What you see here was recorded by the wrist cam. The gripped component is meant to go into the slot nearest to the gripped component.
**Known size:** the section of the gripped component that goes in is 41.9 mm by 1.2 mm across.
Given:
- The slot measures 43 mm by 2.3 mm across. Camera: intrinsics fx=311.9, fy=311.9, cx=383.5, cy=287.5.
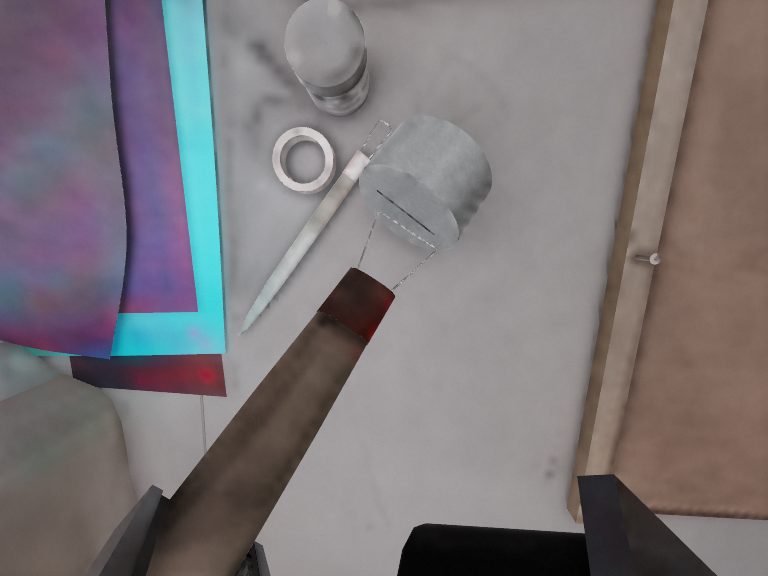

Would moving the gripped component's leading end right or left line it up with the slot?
Left
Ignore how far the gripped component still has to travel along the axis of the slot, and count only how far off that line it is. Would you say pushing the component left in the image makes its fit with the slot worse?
No
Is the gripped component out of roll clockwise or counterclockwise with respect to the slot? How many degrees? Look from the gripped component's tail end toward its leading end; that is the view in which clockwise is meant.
Counterclockwise, 5°
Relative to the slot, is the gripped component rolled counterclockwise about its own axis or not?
Yes
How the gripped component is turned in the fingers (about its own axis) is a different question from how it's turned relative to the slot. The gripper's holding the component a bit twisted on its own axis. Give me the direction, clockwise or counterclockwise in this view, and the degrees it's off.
Counterclockwise, 17°
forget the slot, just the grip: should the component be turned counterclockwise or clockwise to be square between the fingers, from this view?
clockwise
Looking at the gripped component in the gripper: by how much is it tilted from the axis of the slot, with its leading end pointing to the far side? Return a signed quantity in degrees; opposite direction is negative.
23
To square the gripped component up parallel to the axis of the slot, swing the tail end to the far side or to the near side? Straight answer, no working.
Far side
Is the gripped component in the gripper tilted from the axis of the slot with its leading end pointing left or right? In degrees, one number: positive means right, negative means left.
-1
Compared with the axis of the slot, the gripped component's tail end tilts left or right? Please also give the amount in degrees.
Right, 1°
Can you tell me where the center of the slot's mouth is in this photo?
(406, 212)
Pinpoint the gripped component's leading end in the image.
(408, 229)
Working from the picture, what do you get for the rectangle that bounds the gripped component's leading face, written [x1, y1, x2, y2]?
[379, 210, 437, 248]
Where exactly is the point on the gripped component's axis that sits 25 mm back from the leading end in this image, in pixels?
(391, 255)
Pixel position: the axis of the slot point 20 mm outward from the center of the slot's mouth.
(387, 238)
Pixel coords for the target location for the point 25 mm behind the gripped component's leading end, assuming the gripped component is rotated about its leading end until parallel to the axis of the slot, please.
(385, 261)
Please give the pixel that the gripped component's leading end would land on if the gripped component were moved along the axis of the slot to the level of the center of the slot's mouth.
(414, 222)
